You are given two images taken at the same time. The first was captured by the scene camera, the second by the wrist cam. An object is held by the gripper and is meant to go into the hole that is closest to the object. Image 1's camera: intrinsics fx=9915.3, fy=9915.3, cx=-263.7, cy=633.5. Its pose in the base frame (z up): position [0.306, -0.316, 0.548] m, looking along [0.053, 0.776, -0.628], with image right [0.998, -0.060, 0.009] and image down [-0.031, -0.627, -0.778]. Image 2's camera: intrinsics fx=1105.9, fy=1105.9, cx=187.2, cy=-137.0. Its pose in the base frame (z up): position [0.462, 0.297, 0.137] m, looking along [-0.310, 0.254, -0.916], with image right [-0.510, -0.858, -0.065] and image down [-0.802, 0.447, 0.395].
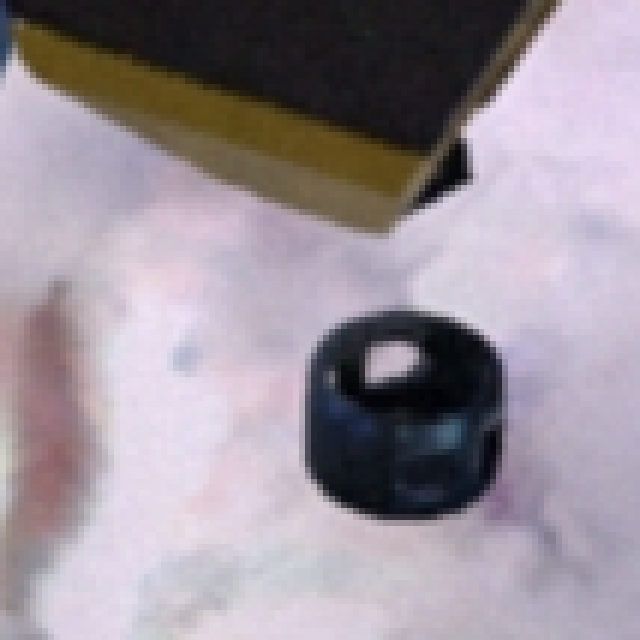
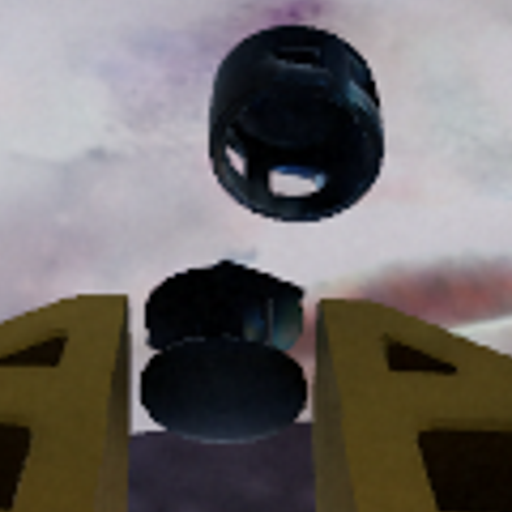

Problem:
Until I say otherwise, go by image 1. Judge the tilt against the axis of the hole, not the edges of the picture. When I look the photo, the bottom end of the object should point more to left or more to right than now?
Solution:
left
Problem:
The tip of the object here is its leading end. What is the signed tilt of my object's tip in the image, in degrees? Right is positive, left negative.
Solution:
11.9°
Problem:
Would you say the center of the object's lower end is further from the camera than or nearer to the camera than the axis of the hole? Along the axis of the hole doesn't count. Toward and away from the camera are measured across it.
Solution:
further
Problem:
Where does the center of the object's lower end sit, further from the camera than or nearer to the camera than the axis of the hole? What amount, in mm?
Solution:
further, 7.5 mm
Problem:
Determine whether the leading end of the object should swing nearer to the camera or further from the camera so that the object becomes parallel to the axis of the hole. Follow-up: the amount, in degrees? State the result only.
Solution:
further, 2.9°
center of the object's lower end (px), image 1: (391, 173)
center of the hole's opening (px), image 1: (407, 366)
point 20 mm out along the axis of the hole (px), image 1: (420, 170)
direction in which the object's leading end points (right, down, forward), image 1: [0.19, 0.80, 0.56]
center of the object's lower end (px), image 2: (223, 311)
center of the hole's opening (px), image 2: (296, 156)
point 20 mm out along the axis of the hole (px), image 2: (302, 326)
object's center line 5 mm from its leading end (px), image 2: (223, 369)
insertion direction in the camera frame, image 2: [0.06, -0.39, 0.92]
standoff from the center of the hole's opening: 14.0 mm
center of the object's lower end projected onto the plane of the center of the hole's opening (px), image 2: (228, 197)
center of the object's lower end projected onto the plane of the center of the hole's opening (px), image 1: (382, 310)
